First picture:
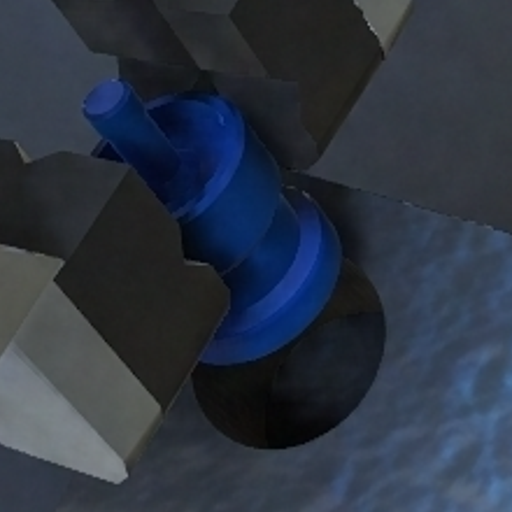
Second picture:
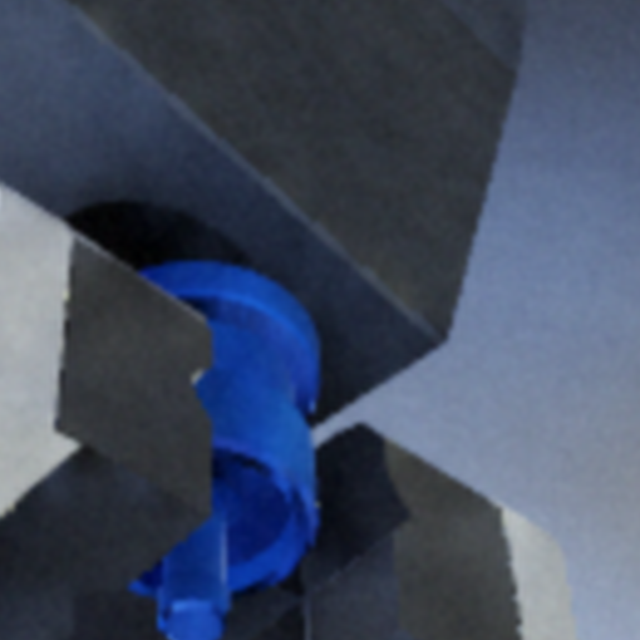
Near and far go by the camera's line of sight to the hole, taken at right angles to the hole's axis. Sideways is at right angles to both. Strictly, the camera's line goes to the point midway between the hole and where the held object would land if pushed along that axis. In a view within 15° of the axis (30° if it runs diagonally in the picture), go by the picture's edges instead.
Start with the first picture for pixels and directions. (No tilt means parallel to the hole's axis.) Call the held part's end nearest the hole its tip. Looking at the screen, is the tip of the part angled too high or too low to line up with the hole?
Too low

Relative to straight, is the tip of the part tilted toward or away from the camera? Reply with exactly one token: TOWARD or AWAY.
TOWARD

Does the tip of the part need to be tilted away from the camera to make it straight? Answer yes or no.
yes

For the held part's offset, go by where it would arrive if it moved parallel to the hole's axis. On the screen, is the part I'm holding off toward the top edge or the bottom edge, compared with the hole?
top

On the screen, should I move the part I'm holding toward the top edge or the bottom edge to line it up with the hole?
bottom

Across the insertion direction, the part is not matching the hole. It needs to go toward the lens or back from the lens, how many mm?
Toward the lens, 3.5 mm.

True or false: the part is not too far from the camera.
False

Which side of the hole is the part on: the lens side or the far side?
the far side
